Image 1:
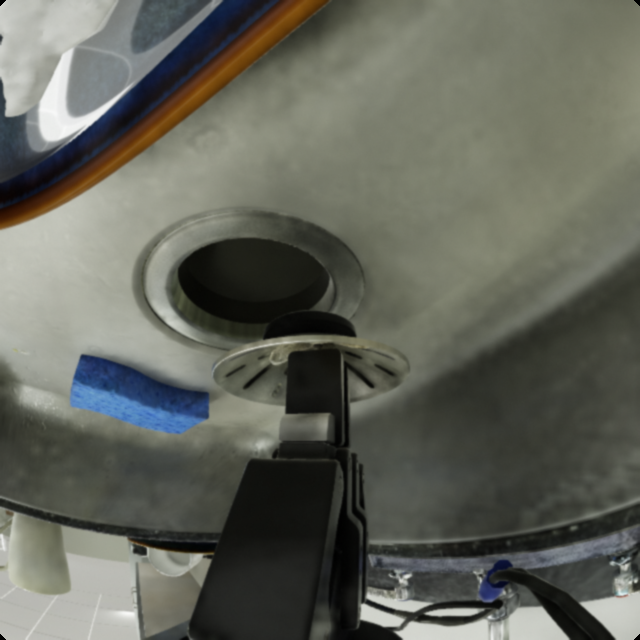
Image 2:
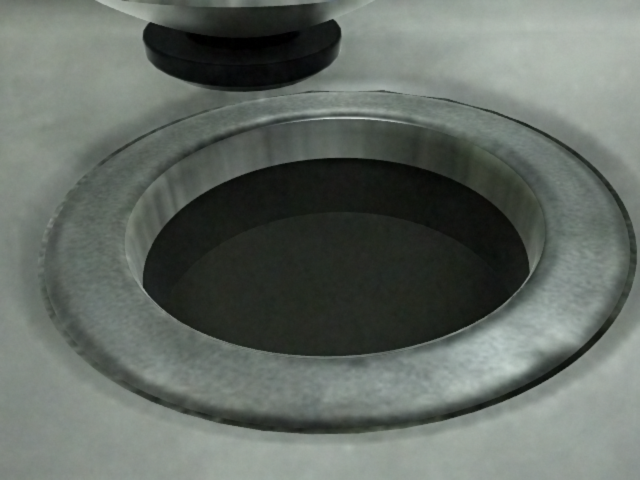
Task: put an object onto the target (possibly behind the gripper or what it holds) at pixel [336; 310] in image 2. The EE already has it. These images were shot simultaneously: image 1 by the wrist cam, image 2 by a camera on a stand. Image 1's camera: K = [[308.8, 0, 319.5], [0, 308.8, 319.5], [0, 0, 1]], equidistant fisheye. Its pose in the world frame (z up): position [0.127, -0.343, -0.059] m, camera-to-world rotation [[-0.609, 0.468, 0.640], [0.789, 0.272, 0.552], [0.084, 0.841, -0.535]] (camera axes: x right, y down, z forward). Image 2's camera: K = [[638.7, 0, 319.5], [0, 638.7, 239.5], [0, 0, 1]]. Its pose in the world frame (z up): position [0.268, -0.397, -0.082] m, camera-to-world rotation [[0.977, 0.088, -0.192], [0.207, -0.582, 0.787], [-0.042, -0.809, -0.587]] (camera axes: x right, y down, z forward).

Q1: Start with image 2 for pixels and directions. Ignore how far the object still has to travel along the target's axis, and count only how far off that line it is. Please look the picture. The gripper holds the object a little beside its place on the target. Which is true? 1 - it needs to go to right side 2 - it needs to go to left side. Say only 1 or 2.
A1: 1
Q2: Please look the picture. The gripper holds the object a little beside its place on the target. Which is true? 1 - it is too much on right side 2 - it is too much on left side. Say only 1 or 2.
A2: 2
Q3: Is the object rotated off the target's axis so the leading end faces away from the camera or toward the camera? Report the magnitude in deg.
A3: Away, 1.4 deg
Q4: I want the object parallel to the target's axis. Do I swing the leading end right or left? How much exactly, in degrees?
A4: Right, 3.5 deg
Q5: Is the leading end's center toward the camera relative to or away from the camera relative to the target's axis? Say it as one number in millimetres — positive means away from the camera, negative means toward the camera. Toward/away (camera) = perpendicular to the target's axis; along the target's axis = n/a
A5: 24.3
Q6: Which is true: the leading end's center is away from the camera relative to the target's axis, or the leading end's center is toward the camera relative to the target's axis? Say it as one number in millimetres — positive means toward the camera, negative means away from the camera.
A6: -24.3
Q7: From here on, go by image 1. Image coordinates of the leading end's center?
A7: (309, 329)
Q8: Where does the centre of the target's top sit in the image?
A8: (254, 258)
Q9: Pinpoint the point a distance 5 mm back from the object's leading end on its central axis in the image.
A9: (309, 339)
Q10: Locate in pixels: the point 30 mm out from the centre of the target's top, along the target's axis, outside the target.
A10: (252, 300)
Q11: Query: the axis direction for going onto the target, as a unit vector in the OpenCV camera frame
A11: [-0.08, -0.84, 0.53]
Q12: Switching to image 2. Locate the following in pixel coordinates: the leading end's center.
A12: (244, 59)
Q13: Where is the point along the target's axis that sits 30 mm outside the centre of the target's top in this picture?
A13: (332, 203)
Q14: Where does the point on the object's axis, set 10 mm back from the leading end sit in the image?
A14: (242, 13)
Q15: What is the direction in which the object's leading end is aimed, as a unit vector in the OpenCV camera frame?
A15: [-0.02, 0.80, 0.60]
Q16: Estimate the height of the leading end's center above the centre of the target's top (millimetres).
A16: 53.4 mm
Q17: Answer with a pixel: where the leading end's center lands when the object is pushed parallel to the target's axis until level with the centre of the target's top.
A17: (267, 254)
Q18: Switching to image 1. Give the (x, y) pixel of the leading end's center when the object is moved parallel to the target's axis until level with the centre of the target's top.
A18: (303, 247)
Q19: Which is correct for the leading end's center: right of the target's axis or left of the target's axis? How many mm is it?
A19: Right, 27.8 mm
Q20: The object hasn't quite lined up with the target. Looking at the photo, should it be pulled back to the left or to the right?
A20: It should be pulled back to the left.
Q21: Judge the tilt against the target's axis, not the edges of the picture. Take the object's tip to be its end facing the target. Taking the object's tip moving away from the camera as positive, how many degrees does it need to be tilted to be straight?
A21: 3.0°
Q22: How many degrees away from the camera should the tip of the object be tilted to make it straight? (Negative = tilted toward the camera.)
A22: 3.0°
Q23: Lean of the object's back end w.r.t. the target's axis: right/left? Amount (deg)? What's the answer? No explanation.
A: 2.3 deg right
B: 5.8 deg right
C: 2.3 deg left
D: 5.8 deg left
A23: C
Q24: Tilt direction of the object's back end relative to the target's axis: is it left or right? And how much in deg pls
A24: Left, 2.3 deg
